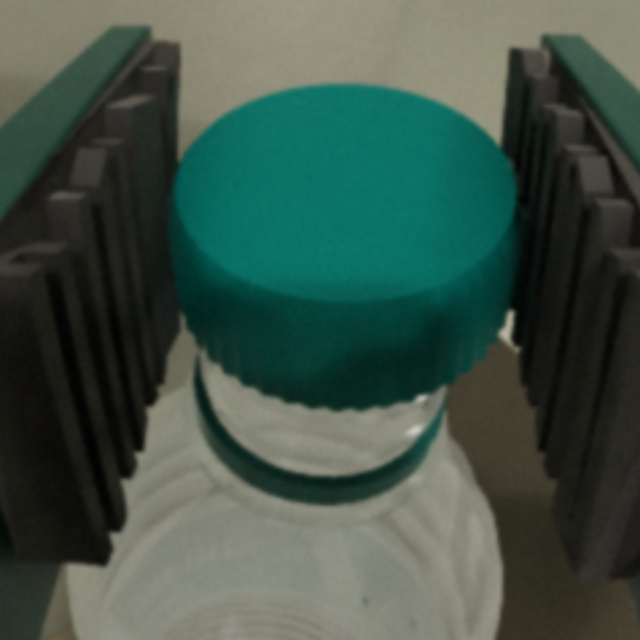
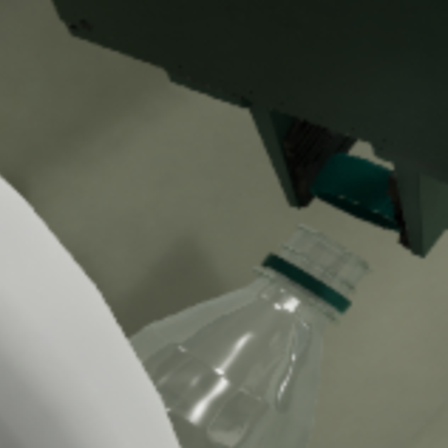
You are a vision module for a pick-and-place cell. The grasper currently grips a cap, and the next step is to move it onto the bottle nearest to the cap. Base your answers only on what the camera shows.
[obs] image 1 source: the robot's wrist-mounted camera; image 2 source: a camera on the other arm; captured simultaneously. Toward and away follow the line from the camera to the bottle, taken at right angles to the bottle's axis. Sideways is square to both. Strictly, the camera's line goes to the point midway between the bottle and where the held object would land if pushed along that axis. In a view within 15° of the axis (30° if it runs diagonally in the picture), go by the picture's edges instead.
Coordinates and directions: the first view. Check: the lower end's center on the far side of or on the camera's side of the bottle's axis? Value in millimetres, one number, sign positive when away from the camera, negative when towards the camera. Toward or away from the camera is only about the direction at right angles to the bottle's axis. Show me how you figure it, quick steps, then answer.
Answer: The first view: lower end at (345, 273), bottle at (332, 315)
The second view: lower end at (357, 210), bottle at (336, 246)
Let g be the gap along the axis, d the offset away from the first view's camera, and s the offset to the right in the first view
s ≈ 0.5 mm
In the first view it looks 4.1 mm out along the axis: 0.67 g + 0.74 d = 4.1
In the second view it looks 11.4 mm out along the axis: 1.0 g - 0.06 d + 0.03 s = 11.4
Solving: g = 11.1 mm, d = -4.5 mm
So: -4.5
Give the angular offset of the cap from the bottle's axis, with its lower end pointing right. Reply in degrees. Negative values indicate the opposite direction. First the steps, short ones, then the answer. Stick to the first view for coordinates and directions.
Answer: Lower end at (345, 273)
10 mm back along its center line: (345, 193)
If it were straight, that would be at (360, 193)
The difference has a component of 14.0 px left
At about 11.48 px/mm, that's 14.0 / 11.48 = 1.2 mm
Its rear end leans asin(1.2 / 10) = 7° that way, so its lower end points right
So: +7
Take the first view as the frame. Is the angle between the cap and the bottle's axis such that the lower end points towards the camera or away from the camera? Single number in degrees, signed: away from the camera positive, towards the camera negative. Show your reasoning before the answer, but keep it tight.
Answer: If it were straight, the cap would be seen about 45° from end-on
It's seen about 44° from end-on
Its rear end leans 45 - 44 = 1° towards the camera, so its lower end points away from the camera
So: +1
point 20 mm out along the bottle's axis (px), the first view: (359, 171)
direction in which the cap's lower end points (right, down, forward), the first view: [-0.04, 0.81, 0.59]
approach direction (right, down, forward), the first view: [-0.17, 0.80, 0.57]
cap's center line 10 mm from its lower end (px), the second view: (377, 180)
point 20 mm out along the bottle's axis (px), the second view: (382, 189)
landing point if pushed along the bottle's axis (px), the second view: (332, 242)
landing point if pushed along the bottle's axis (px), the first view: (331, 347)
